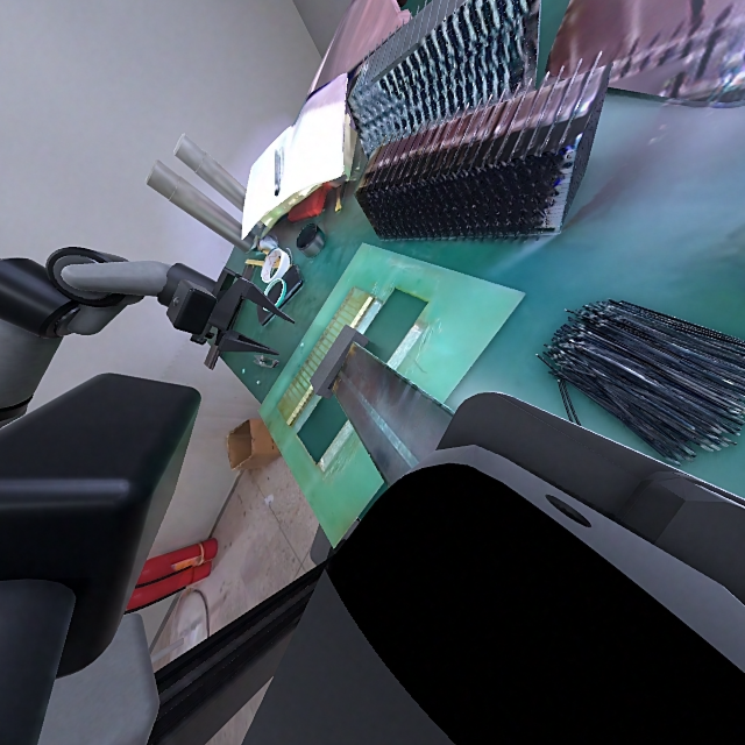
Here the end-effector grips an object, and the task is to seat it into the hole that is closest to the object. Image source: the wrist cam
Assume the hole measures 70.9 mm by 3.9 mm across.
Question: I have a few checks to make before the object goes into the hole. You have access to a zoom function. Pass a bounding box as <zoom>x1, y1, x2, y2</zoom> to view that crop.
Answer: <zoom>280, 330, 470, 520</zoom>
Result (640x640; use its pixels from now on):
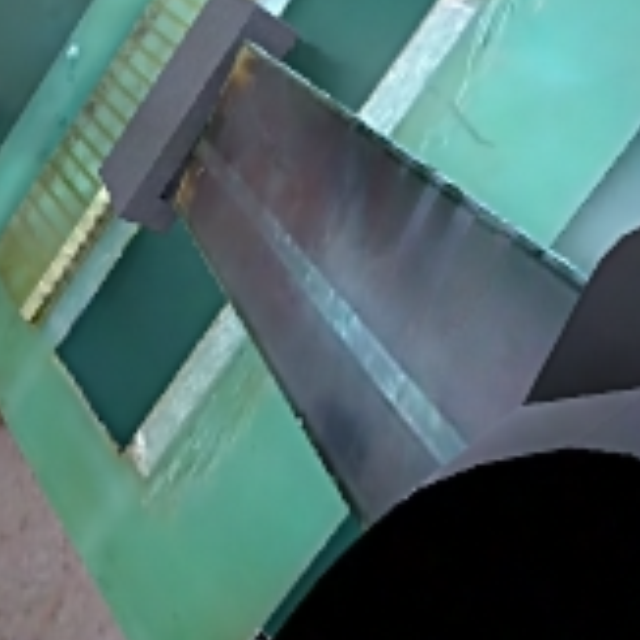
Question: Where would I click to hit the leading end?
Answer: (211, 124)
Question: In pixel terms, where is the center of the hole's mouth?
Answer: (210, 126)
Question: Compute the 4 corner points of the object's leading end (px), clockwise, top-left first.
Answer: (244, 39), (251, 42), (179, 205), (172, 203)
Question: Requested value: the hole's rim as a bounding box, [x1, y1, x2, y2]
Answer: [157, 46, 264, 203]
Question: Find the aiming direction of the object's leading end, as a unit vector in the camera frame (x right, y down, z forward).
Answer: [-0.40, -0.35, 0.85]
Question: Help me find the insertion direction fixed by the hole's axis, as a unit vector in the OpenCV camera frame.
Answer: [-0.42, -0.37, 0.83]
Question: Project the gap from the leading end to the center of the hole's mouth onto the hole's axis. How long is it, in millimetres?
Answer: Can't tell exactly from this far: about 0 to 12 mm. A closer look would help.
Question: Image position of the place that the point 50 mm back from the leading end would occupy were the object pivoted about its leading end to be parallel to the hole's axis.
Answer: (257, 177)
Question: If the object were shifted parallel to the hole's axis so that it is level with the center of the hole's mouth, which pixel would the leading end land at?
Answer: (209, 122)
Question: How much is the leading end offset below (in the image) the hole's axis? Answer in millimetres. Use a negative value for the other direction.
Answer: -2
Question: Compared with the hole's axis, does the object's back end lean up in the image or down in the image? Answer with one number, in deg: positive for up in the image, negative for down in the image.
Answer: 1
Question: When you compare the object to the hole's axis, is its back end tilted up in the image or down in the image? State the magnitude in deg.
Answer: Up, 1°
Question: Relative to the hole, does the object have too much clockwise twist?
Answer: No.
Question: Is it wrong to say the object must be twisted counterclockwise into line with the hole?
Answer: Yes
